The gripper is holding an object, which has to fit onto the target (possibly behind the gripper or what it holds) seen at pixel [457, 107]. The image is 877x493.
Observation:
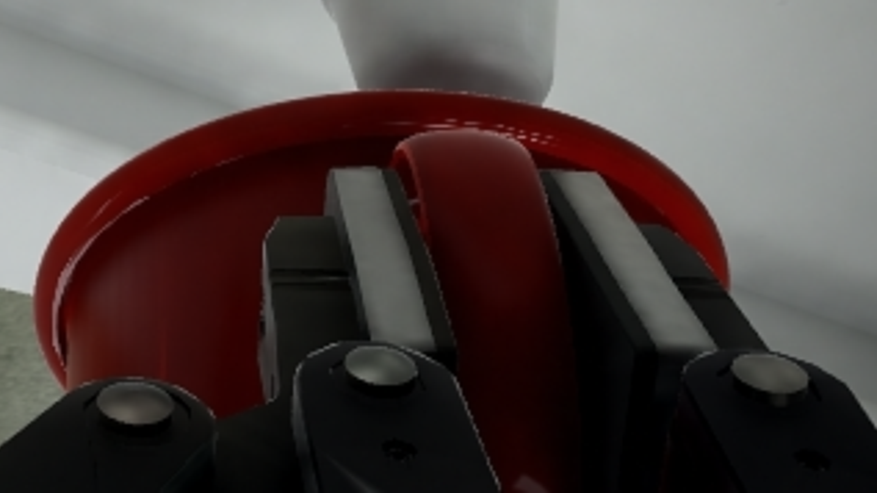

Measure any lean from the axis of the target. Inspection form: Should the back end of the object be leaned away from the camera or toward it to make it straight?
The back end should be leaned 7° away from the camera.
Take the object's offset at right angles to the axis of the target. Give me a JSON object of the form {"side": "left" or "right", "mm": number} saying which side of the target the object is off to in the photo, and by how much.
{"side": "left", "mm": 14.7}
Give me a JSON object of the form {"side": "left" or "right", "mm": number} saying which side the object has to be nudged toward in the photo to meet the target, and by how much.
{"side": "right", "mm": 14.7}
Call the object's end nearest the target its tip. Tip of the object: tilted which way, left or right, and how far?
2° to the left
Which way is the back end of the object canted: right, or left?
It's canted right.
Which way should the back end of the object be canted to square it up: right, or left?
It should be canted left.
